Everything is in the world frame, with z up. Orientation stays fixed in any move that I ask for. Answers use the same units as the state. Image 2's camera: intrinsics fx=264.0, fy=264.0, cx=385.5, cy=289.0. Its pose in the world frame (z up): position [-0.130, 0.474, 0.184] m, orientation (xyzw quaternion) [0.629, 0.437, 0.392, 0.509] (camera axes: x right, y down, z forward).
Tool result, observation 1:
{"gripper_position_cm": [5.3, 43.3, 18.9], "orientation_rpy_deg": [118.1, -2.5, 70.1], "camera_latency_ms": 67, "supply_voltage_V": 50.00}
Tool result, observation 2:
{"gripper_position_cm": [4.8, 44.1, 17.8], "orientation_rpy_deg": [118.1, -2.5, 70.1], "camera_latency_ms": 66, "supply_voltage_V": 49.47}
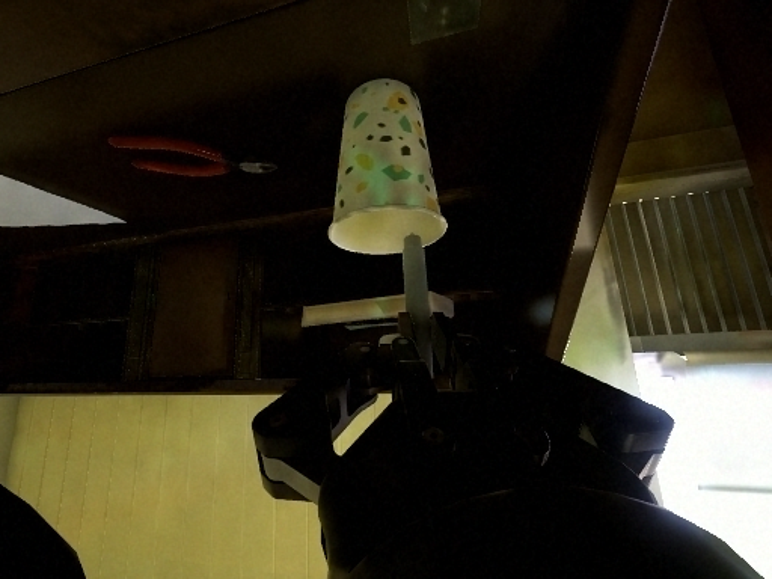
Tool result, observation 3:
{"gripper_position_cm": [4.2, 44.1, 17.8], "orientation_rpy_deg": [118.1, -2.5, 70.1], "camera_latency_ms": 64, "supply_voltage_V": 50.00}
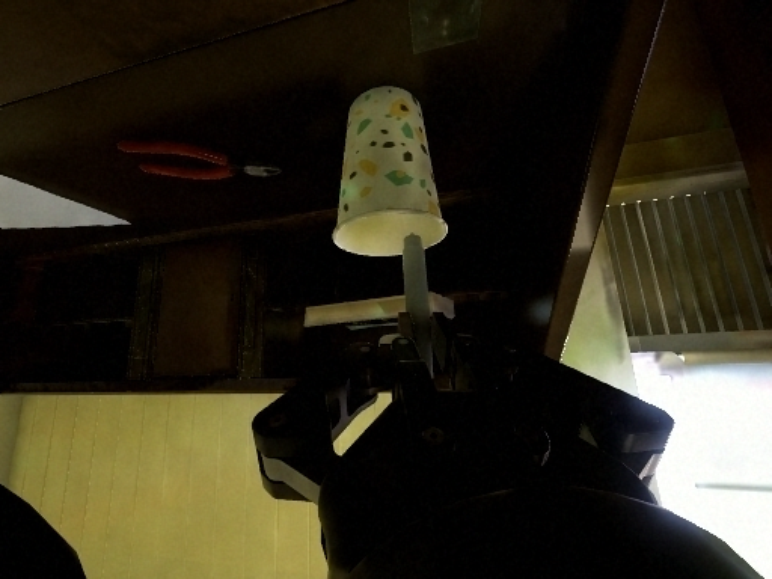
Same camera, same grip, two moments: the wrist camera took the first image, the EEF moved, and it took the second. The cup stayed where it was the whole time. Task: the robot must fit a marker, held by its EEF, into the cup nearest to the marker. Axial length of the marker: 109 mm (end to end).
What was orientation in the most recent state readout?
[118.1, -2.5, 70.1]
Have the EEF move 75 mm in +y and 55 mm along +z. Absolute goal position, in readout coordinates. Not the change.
[4.2, 51.6, 23.3]
